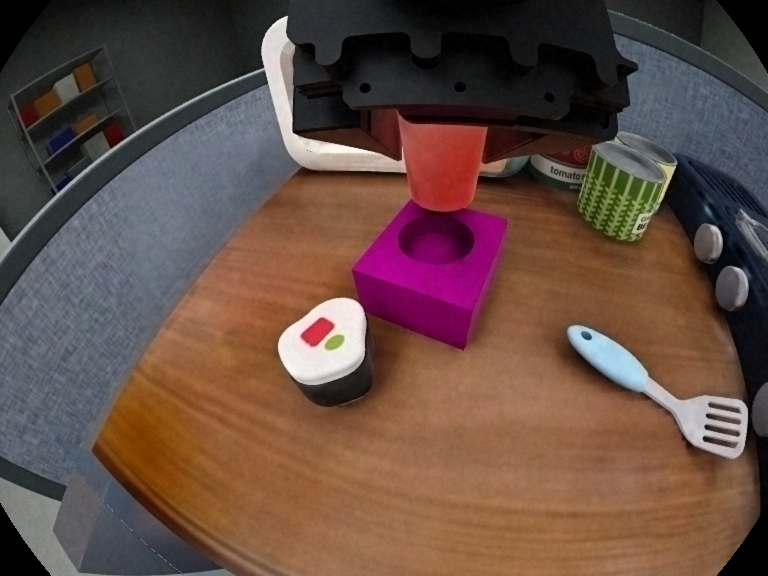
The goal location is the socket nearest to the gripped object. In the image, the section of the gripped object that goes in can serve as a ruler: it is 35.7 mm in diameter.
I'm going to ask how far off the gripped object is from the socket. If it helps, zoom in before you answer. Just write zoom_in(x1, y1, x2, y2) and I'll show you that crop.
zoom_in(350, 100, 550, 300)
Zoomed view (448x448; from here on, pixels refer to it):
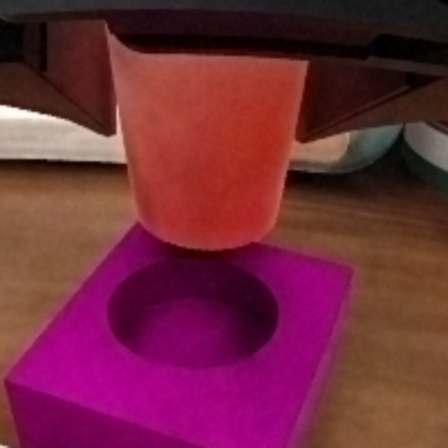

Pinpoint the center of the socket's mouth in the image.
[193, 308]

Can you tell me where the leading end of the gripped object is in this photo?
[206, 217]

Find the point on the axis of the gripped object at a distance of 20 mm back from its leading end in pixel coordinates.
[207, 140]

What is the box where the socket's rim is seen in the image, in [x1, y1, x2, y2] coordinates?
[107, 258, 278, 368]

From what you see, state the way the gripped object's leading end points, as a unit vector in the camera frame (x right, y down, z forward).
[0.09, 0.69, 0.72]

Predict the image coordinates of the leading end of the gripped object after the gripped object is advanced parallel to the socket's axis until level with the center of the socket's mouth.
[205, 241]

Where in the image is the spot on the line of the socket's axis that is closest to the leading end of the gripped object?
[193, 282]

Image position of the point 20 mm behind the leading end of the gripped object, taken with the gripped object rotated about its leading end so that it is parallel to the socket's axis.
[206, 142]

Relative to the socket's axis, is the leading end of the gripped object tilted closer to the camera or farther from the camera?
closer

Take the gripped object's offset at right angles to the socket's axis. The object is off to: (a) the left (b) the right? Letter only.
b

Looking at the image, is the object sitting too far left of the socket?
No

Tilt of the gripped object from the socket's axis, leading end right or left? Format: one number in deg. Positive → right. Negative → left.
-1

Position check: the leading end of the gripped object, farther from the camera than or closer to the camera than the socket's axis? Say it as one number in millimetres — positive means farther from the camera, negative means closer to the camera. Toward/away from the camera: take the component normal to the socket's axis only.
25.7

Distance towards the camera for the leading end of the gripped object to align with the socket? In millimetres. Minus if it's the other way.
25.7
